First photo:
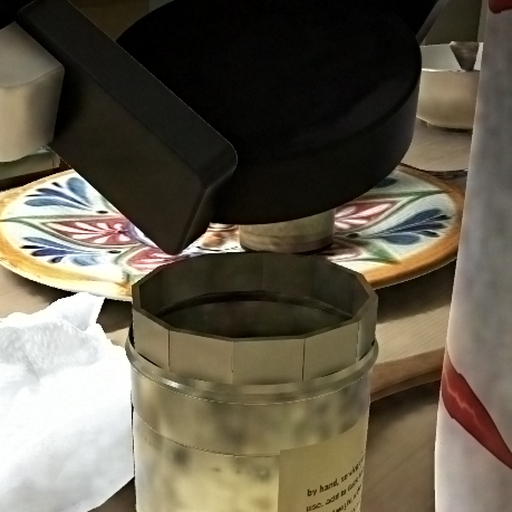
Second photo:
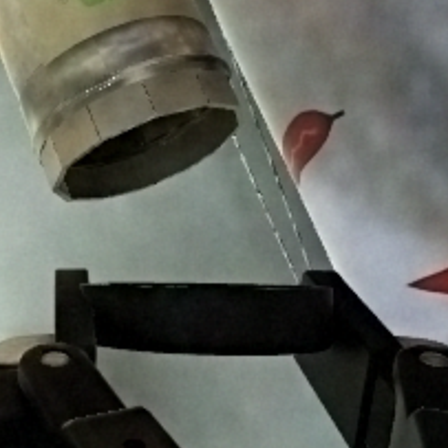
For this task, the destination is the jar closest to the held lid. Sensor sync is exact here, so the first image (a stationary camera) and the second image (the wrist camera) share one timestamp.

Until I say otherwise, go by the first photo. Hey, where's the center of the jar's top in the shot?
(250, 290)

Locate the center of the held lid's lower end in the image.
(254, 123)

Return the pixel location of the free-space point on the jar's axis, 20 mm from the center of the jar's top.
(252, 181)

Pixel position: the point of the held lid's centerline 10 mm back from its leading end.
(254, 69)

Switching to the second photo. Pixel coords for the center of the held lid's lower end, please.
(202, 284)

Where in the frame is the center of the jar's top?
(148, 156)

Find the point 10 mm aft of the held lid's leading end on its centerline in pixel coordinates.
(202, 333)

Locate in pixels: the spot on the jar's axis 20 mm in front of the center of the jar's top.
(184, 240)

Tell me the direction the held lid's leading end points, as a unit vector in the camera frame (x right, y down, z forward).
[0.01, -1.00, 0.07]

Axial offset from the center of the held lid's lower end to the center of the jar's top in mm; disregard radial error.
30 mm

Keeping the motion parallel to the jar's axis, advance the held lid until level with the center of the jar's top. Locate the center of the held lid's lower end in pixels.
(148, 157)

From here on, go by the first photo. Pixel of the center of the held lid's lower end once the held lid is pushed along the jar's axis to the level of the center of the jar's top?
(251, 291)

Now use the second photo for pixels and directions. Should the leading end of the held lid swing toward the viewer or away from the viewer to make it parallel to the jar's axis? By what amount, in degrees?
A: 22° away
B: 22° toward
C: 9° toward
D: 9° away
D

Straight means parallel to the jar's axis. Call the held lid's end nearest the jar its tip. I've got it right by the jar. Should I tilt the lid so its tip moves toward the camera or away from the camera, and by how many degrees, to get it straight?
Tip away from the camera, 9°

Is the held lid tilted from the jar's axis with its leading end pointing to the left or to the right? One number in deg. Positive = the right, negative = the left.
23

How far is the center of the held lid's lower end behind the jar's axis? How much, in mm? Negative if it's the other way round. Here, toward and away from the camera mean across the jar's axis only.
0
